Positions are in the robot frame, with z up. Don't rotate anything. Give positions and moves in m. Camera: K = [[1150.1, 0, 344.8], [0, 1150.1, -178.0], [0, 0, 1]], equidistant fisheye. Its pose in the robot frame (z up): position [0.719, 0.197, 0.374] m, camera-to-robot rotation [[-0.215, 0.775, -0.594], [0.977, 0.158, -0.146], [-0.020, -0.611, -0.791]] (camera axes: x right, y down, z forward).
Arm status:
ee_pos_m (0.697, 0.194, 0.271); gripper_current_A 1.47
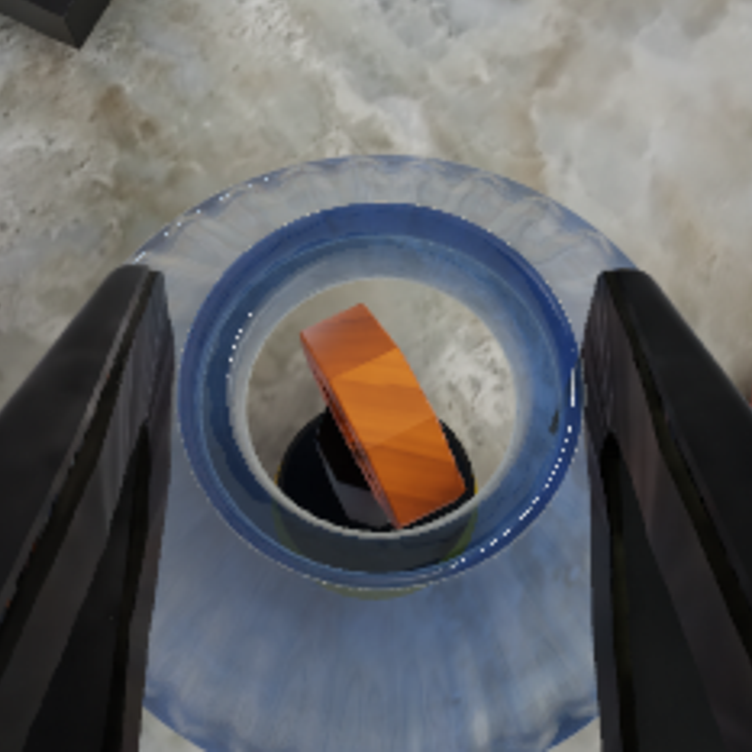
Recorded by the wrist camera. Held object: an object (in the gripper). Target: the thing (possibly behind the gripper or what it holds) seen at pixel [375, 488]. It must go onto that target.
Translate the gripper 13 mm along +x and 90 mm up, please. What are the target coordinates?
(0.710, 0.194, 0.361)

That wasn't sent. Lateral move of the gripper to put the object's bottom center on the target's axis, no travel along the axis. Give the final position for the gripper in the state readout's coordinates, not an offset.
(0.699, 0.194, 0.271)
